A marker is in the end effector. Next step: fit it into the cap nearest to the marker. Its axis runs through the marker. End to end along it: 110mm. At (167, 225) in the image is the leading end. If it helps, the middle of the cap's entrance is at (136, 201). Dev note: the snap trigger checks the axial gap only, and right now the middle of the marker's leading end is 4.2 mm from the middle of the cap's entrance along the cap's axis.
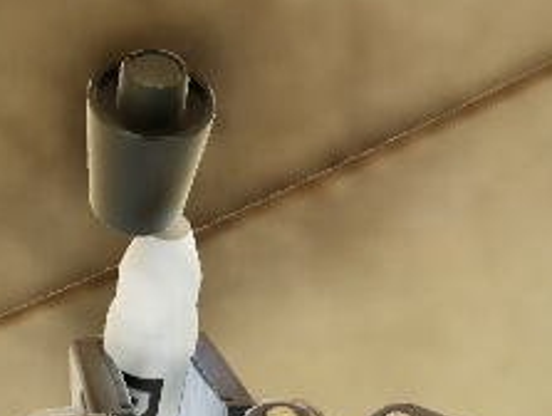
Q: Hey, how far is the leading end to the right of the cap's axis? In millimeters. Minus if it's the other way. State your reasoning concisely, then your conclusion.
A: Leading end at (167, 225), cap at (136, 201)
Gap along the axis ≈ 4.2 mm
Pushed straight in, it lands at (170, 208)
Its miss has a component of 34.9 px to the right
Scale that way ≈ 6.08 px/mm
Offset = 34.9 / 6.08 = 5.7 mm
=> 5.7
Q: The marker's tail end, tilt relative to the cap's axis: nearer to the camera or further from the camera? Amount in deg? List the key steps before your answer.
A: Leading end at (167, 225)
30 mm back along its center line: (148, 350)
If it were straight, that would be at (145, 328)
The difference has a component of 22.6 px nearer to the camera
At about 4.27 px/mm, that's 22.6 / 4.27 = 5.3 mm
Its tail end leans asin(5.3 / 30) = 10° that way, so its leading end points further from the camera
=> Nearer, 10 degrees
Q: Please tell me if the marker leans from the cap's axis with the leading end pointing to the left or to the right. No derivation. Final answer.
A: Left
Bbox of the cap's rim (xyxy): [91, 170, 180, 235]
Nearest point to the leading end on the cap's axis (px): (133, 219)
